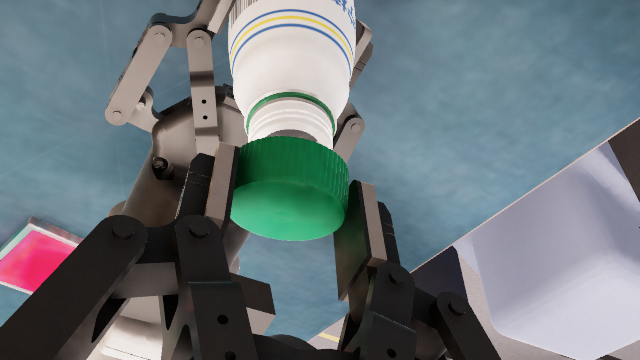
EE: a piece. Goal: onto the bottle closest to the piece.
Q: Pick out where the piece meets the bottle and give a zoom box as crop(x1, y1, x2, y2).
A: crop(160, 0, 450, 290)
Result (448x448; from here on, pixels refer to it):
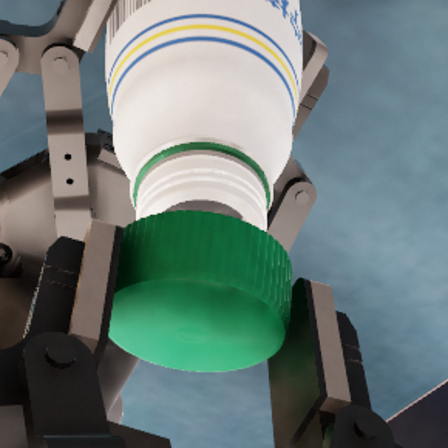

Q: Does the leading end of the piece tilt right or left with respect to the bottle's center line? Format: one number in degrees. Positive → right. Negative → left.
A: 5

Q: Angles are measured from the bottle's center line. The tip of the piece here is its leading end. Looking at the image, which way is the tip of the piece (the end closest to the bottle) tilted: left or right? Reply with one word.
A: right

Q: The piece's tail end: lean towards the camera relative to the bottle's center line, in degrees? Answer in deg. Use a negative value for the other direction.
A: -9

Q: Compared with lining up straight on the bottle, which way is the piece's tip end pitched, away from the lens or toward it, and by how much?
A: Toward the lens, 9°

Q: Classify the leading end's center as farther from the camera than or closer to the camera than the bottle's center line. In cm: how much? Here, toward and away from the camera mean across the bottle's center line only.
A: closer, 1.98 cm

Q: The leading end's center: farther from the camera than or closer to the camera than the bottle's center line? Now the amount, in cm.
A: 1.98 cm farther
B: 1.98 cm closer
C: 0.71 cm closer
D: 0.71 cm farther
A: B

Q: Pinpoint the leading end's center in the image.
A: (200, 266)

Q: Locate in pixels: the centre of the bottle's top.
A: (201, 235)

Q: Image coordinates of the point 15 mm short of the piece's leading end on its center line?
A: (193, 323)

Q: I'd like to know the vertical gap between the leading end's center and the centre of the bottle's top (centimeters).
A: 2.94 cm

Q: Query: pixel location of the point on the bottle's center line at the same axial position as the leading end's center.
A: (199, 321)

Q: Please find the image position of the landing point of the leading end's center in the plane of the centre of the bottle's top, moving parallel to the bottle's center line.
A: (202, 180)
